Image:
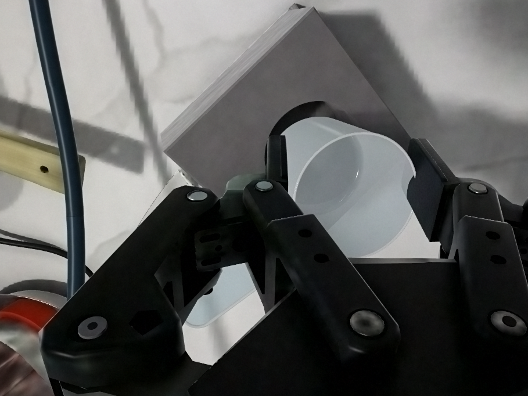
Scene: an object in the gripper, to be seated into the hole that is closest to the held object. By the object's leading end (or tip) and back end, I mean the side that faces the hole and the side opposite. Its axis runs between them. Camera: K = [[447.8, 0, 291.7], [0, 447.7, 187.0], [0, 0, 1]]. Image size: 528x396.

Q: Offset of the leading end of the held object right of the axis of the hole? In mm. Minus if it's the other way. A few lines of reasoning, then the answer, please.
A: Leading end at [314, 166], hole at [316, 154]
Gap along the axis ≈ 1.4 mm
Pushed straight in, it lands at [313, 165]
Its miss has a component of 2.5 px left
Scale that way ≈ 2.1 px/mm
Offset = 2.5 / 2.1 = 1.2 mm
Answer: -1.2
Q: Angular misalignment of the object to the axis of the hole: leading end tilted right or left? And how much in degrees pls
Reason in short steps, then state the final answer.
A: Leading end at [314, 166]
30 mm back along its center line: [339, 185]
If it were straight, that would be at [341, 186]
The difference has a component of 1.7 px left
At about 2.4 px/mm, that's 1.7 / 2.4 = 0.7 mm
Its back end leans asin(0.7 / 30) = 1° that way, so its leading end points right
Answer: right, 1°
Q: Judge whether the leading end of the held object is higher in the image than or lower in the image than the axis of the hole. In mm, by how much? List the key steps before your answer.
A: Leading end at [314, 166], hole at [316, 154]
Gap along the axis ≈ 1.4 mm
Pushed straight in, it lands at [313, 165]
Its miss has a component of 10.7 px down in the image
Scale that way ≈ 2.15 px/mm
Offset = 10.7 / 2.15 = 5.0 mm
Answer: lower, 5.0 mm
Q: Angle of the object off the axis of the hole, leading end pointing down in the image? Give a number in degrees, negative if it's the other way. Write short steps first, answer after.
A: Leading end at [314, 166]
30 mm back along its center line: [339, 185]
If it were straight, that would be at [341, 186]
The difference has a component of 1.9 px up in the image
At about 2.45 px/mm, that's 1.9 / 2.45 = 0.8 mm
Its back end leans asin(0.8 / 30) = 2° that way, so its leading end points down in the image
Answer: 2
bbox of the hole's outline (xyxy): [264, 101, 364, 204]
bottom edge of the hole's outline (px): [315, 204]
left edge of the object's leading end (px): [266, 170]
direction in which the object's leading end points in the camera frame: [-0.27, -0.29, 0.92]
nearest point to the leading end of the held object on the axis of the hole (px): [317, 155]
